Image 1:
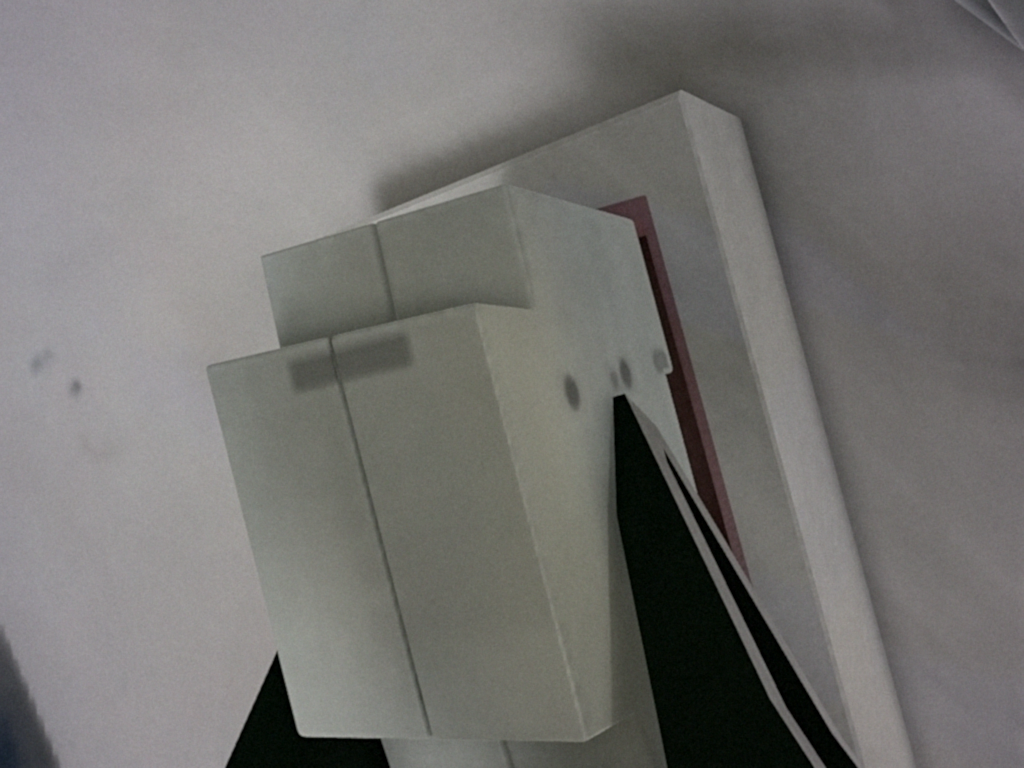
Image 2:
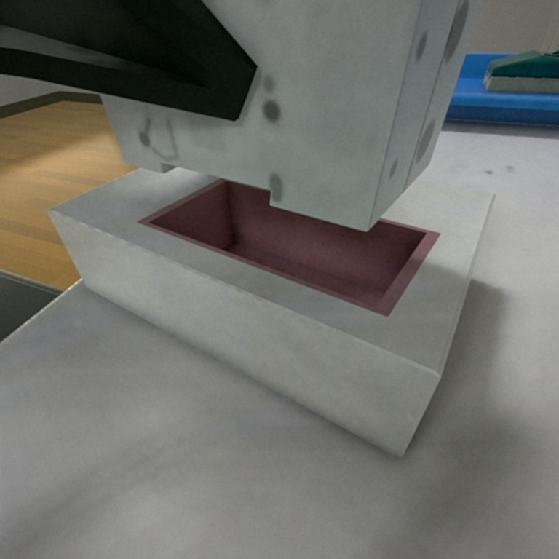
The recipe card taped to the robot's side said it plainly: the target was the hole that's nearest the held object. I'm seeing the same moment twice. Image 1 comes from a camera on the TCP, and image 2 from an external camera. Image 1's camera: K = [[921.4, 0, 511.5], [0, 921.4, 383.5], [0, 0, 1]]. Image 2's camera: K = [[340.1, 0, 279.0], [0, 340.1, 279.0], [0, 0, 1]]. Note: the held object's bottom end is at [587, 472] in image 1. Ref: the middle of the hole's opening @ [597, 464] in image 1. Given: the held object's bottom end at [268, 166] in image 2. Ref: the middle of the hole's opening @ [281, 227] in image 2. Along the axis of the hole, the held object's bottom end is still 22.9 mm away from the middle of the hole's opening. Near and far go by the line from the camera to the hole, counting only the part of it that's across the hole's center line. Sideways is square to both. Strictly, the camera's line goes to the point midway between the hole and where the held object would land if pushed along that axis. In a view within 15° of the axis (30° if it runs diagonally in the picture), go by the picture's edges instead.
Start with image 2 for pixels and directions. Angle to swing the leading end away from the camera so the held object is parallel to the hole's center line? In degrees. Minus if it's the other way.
-1

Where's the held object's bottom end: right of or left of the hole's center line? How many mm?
3.2 mm left

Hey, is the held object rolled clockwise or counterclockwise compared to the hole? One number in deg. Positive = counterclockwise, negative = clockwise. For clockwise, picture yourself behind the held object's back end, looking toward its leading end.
0

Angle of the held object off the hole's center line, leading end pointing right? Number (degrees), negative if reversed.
1

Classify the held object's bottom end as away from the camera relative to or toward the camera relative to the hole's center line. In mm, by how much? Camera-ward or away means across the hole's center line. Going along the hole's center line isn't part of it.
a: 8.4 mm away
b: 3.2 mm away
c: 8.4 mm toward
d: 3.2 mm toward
c

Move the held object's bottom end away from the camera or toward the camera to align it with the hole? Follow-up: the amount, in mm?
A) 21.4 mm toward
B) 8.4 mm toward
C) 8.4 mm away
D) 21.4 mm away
C
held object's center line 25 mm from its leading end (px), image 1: [510, 518]
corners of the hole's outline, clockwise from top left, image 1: [446, 272], [637, 205], [766, 678], [561, 693]
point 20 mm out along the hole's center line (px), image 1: [546, 491]
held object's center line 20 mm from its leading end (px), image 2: [261, 73]
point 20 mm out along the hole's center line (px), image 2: [280, 164]
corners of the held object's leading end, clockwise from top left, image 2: [124, 165], [206, 128], [429, 166], [380, 235]
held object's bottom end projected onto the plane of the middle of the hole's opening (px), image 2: [271, 243]
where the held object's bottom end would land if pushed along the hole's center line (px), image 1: [641, 442]
